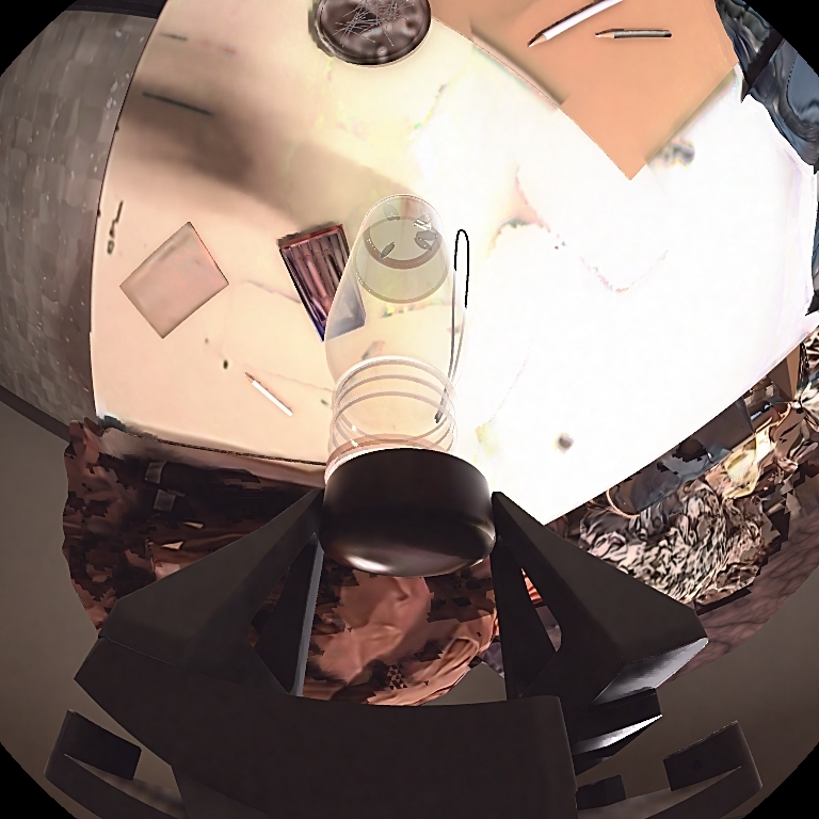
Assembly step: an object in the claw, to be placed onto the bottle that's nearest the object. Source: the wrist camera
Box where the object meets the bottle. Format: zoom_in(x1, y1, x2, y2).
zoom_in(240, 330, 580, 670)
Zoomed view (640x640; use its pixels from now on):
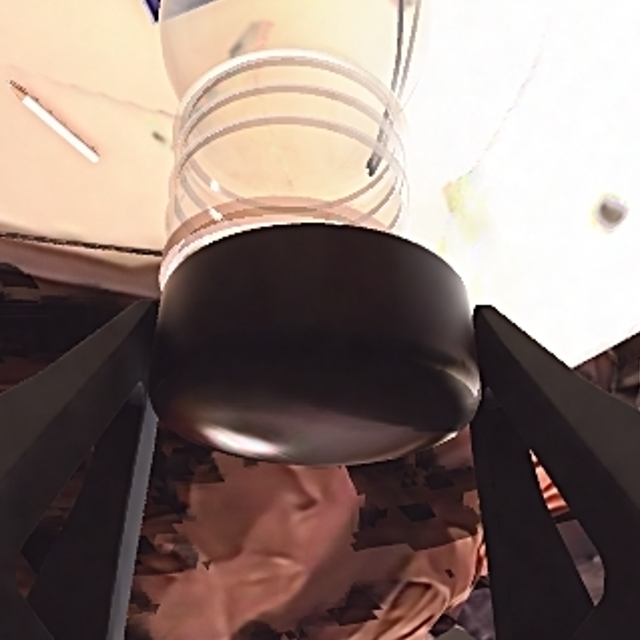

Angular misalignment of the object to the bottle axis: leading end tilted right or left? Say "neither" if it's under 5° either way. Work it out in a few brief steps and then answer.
Leading end at (315, 313)
20 mm back along its center line: (313, 419)
If it were straight, that would be at (315, 419)
The difference has a component of 1.3 px left
At about 6.25 px/mm, that's 1.3 / 6.25 = 0.2 mm
Its back end leans asin(0.2 / 20) = 1° that way, so its leading end points right
=> neither

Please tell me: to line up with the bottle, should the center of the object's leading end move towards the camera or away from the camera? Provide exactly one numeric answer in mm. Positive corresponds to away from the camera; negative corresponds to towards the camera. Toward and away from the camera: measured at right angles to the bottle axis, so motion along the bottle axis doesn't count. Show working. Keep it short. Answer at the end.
Leading end at (315, 313), bottle at (285, 295)
Gap along the axis ≈ 5.3 mm
Pushed straight on, it lands at (315, 288)
Its miss has a component of 8.1 px towards the camera
Scale that way ≈ 2.88 px/mm
Offset = 8.1 / 2.88 = 2.8 mm
=> 2.8

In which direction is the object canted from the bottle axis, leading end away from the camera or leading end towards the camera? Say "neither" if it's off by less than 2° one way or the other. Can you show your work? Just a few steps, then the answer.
If it were straight, the object would be seen about 60° from end-on
It's seen about 60° from end-on
Its back end leans 60 - 60 = 0°
=> neither
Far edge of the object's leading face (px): (311, 376)
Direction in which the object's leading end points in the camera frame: [0.01, -0.73, 0.69]
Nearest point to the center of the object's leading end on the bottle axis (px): (284, 320)
